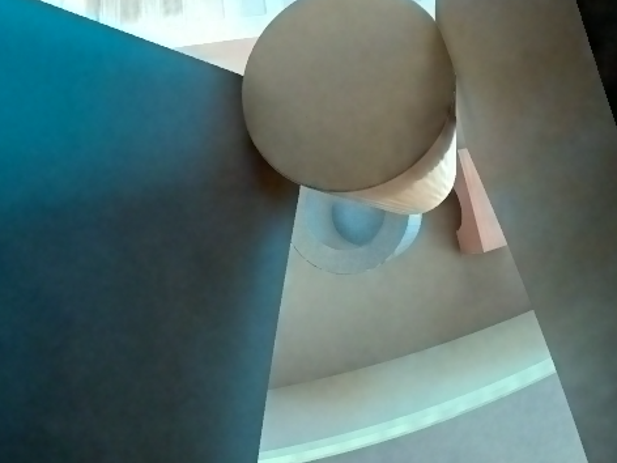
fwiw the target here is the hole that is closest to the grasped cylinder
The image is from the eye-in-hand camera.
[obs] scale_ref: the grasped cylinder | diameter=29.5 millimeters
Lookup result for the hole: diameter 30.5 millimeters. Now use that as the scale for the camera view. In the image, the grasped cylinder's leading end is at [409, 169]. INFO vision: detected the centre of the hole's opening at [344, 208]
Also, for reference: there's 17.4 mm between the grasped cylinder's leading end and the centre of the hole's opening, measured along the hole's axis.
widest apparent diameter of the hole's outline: 83 px
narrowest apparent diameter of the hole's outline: 81 px
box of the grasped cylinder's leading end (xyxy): [365, 124, 455, 214]
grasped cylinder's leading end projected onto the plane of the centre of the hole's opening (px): [414, 174]
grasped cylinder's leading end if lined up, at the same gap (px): [331, 206]
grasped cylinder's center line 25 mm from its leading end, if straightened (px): [401, 157]
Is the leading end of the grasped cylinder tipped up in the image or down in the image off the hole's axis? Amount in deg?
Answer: 1° down
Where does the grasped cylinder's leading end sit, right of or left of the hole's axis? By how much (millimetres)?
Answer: 26 mm right
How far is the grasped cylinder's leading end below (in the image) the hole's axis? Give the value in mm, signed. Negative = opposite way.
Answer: -12
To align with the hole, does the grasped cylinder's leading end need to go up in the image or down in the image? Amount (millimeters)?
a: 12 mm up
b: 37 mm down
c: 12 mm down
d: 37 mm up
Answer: c
